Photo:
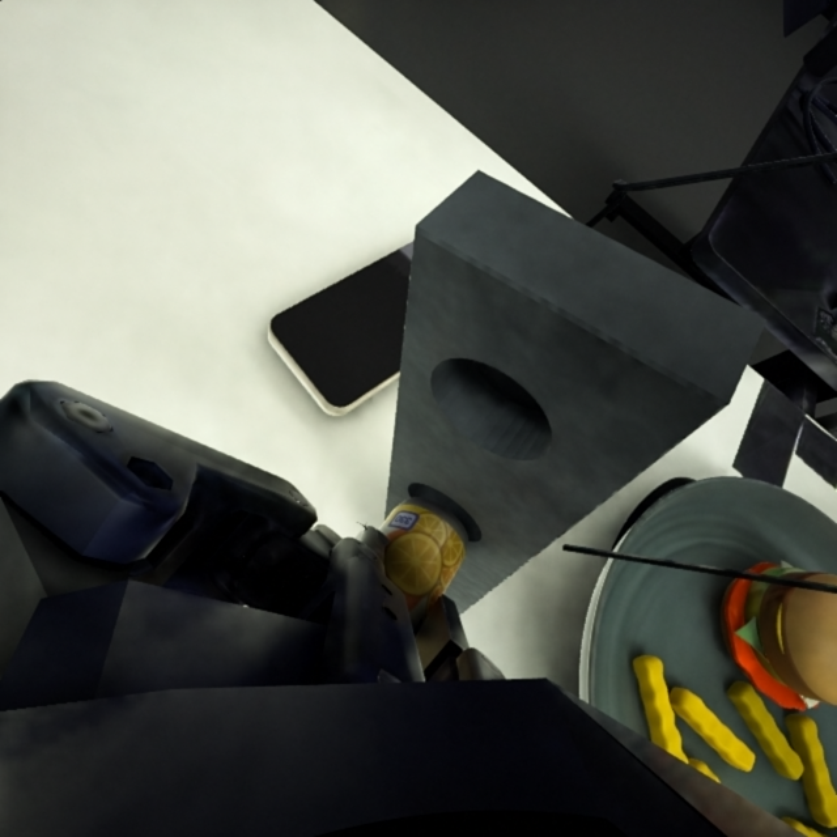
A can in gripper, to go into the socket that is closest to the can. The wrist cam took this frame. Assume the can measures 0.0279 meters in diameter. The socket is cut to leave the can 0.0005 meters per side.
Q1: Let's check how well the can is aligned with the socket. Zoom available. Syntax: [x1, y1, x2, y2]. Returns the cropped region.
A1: [370, 440, 540, 610]
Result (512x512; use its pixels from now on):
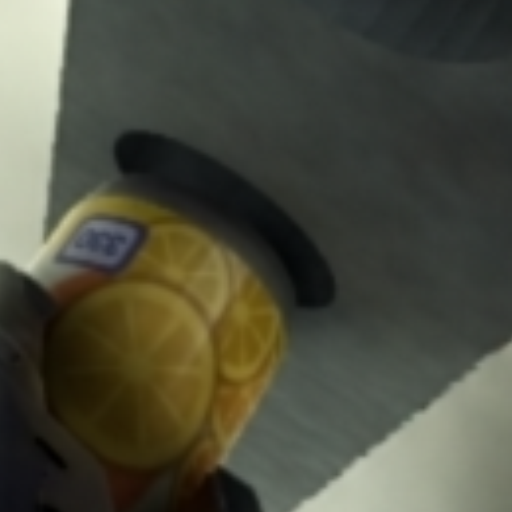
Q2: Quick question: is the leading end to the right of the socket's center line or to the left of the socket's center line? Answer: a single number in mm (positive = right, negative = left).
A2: -0.2
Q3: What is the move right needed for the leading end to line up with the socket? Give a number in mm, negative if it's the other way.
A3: 0.2
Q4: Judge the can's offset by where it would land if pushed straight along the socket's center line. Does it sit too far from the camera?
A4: Yes.
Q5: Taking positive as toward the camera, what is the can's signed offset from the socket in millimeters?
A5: -6.5 mm
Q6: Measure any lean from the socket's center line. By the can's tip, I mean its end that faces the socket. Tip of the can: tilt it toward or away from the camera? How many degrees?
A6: Toward, 14°
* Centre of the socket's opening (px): (221, 221)
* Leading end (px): (191, 260)
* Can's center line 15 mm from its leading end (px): (122, 363)
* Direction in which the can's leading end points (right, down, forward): [0.50, -0.57, 0.65]
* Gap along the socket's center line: 3.5 mm
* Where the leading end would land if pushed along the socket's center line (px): (208, 236)
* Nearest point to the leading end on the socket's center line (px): (203, 246)
